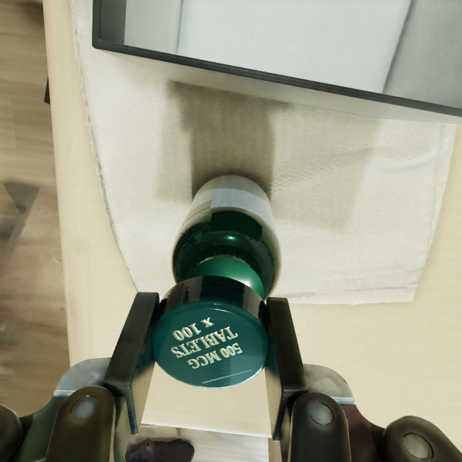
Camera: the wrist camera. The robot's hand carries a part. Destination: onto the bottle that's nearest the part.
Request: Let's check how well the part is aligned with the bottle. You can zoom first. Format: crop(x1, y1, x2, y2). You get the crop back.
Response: crop(120, 250, 280, 410)
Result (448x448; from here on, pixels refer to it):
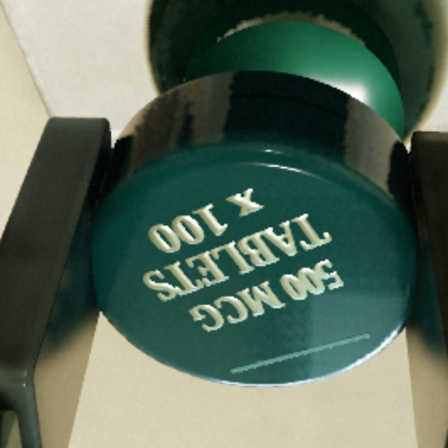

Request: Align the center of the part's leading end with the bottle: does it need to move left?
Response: no

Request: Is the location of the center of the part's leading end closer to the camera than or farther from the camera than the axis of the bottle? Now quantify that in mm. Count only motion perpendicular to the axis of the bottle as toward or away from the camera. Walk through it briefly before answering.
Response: Leading end at (262, 194), bottle at (290, 123)
Gap along the axis ≈ 7.3 mm
Pushed straight on, it lands at (266, 161)
Its miss has a component of 39.8 px farther from the camera
Scale that way ≈ 6.36 px/mm
Offset = 39.8 / 6.36 = 6.3 mm
Answer: farther, 6.3 mm

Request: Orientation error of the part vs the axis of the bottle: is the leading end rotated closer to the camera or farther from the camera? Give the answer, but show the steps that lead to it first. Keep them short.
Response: If it were straight, the part would be seen about 37° from end-on
It's seen about 44° from end-on
Its tail end leans 44 - 37 = 7° farther from the camera, so its leading end points closer to the camera
Answer: closer
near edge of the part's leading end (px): (276, 68)
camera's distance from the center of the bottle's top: 12.4 cm
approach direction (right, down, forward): [0.03, -0.36, 0.93]
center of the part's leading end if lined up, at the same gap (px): (287, 155)
